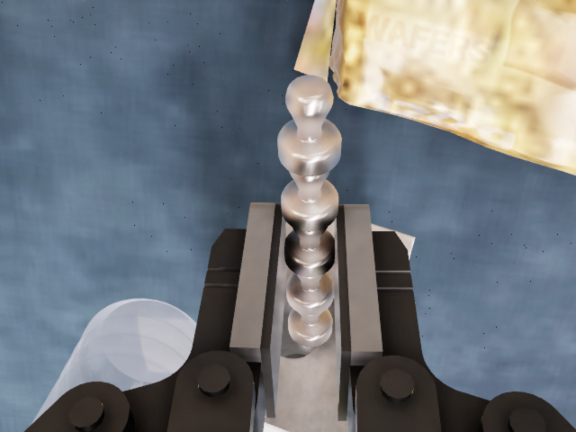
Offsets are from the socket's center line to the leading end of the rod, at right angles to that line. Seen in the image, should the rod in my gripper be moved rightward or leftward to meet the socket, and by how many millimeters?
Leftward, 4 mm
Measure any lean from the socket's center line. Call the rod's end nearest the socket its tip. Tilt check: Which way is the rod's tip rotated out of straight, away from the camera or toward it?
The tip is rotated 8° toward the camera.
